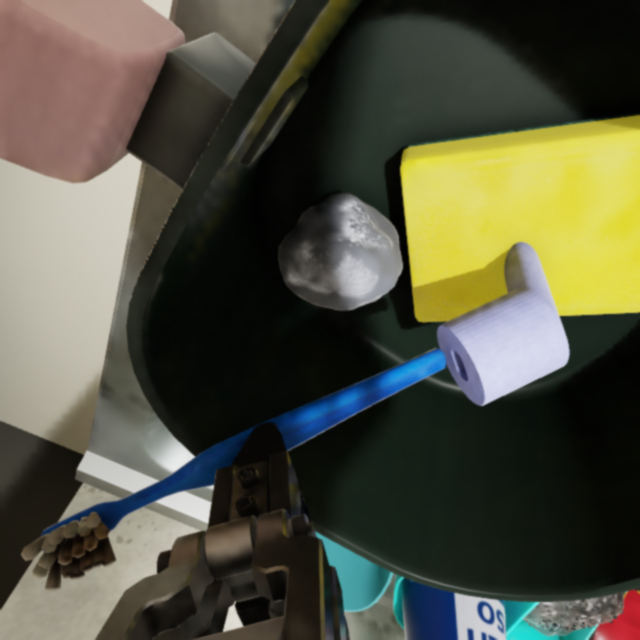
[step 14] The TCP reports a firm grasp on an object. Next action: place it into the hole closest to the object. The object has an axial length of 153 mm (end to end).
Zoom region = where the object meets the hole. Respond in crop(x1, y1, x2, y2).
crop(370, 290, 490, 410)
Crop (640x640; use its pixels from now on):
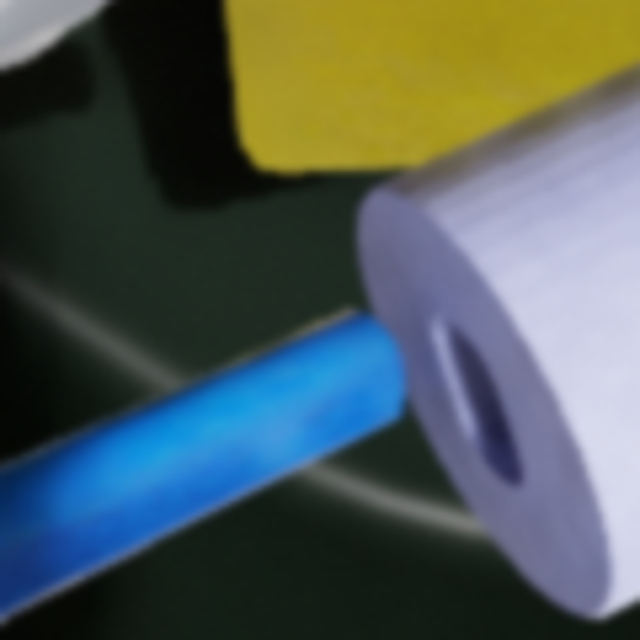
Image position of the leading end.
(389, 356)
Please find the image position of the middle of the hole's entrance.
(477, 402)
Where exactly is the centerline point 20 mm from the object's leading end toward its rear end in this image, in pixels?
(164, 465)
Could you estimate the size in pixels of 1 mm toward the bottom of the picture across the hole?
14.3
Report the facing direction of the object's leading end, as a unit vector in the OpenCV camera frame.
[0.88, -0.37, 0.29]
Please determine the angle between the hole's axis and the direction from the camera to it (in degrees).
74
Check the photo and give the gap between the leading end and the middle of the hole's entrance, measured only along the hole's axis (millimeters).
3
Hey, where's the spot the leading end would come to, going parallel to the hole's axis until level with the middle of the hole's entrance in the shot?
(421, 340)
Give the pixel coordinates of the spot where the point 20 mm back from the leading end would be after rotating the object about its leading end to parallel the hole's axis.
(147, 471)
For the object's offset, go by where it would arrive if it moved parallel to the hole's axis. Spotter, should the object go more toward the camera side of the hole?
Yes
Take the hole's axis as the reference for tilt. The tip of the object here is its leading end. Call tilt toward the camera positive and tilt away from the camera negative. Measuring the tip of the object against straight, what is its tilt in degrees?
-13°
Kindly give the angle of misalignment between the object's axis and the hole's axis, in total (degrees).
13
